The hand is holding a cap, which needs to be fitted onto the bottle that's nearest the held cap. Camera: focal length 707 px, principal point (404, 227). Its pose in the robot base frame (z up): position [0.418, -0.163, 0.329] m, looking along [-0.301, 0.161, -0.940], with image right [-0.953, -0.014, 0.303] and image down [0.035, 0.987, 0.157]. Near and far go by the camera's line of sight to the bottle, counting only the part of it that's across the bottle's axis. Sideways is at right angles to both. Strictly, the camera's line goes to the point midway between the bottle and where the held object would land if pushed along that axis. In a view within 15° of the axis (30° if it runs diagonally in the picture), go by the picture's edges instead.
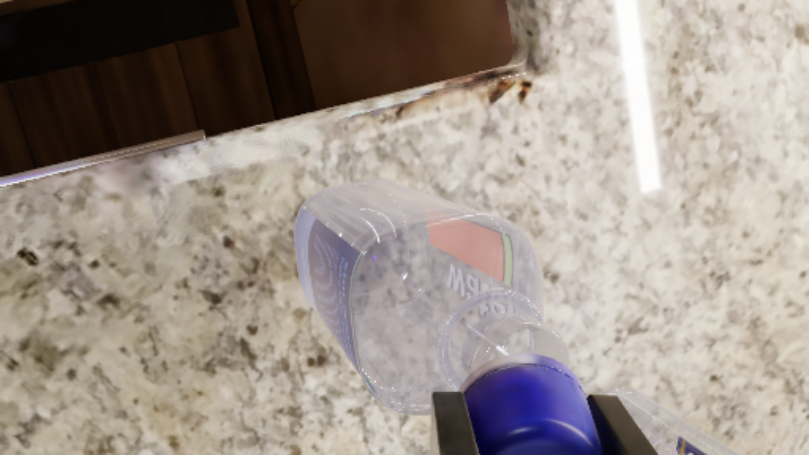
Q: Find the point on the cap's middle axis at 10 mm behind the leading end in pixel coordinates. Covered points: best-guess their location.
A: (525, 435)

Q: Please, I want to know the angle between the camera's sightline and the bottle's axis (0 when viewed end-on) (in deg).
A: 34

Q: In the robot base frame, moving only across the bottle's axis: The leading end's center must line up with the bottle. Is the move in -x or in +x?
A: -x

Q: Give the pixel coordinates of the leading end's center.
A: (519, 404)

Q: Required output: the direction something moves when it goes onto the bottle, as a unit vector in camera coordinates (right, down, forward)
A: [-0.30, -0.16, 0.94]

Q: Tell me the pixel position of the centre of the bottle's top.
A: (525, 370)

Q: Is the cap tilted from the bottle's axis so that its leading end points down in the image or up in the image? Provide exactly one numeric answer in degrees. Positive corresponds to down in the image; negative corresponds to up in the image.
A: -25

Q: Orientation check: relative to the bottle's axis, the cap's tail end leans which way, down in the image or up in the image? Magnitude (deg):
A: 25 deg down

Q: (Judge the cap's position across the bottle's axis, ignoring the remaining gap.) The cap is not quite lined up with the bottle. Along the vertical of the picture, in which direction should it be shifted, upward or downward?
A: Upward

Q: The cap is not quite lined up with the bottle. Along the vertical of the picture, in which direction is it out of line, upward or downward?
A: Downward

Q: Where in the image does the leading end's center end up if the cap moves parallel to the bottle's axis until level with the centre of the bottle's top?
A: (501, 389)

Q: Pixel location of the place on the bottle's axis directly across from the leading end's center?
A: (544, 385)

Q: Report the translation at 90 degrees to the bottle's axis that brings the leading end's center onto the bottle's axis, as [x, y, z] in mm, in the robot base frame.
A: [-6.5, -4.2, 0.0]

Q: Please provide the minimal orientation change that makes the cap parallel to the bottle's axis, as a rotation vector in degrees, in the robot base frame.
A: [18, -17, 0]

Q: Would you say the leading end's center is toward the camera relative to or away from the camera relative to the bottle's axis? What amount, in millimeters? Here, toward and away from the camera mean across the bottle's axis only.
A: 2 mm toward

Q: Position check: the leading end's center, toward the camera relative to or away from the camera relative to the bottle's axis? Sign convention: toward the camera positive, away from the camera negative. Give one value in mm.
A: 2

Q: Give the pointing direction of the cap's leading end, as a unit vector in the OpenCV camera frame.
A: [0.00, -0.45, 0.89]
